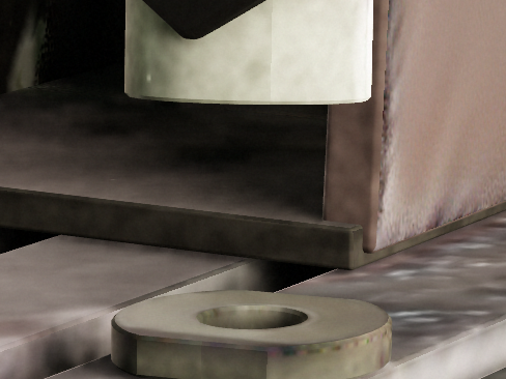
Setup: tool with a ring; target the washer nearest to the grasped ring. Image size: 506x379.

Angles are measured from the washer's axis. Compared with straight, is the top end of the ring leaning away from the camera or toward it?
Away

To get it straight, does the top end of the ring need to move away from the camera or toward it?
Toward

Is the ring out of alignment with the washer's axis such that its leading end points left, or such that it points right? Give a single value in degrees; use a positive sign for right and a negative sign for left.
-1

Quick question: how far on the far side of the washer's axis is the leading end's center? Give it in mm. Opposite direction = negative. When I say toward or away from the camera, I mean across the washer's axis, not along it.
-0.1

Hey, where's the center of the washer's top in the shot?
(251, 317)

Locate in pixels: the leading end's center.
(247, 97)

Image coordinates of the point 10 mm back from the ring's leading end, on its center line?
(248, 36)

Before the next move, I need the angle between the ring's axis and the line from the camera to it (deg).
87

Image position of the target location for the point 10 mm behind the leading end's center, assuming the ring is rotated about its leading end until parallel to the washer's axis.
(247, 36)

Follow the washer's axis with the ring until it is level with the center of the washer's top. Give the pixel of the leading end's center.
(248, 317)
